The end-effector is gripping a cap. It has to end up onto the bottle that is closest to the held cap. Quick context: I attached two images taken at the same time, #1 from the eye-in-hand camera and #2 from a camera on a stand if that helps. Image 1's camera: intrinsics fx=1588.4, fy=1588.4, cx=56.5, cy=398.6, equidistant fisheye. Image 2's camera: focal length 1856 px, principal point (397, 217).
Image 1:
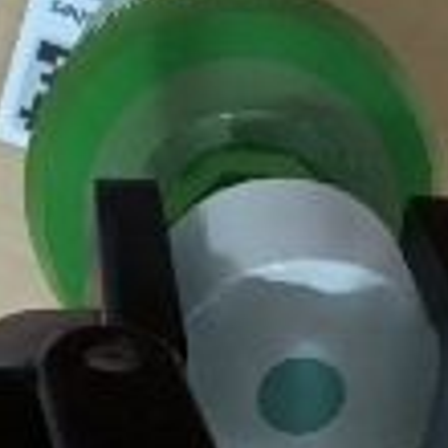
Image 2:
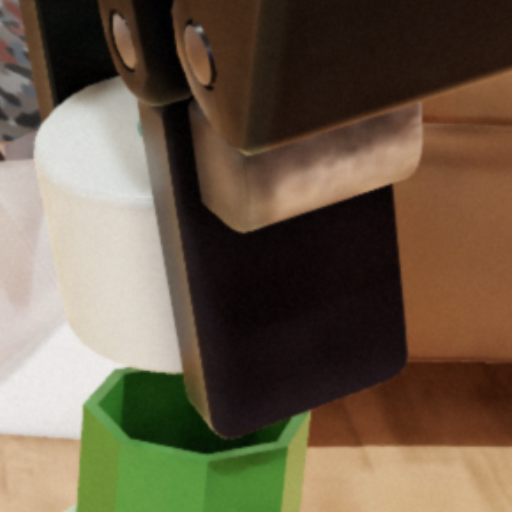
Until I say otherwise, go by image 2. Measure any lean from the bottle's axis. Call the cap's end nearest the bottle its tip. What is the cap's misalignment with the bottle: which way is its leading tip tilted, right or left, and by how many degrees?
Right, 11 degrees

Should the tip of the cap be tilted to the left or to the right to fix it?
The tip should be tilted to the left.

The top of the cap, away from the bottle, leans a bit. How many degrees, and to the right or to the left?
11° to the left

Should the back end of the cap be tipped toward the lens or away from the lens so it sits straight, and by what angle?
Away from the lens, 11°

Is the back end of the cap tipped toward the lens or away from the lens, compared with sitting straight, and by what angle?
Toward the lens, 11°
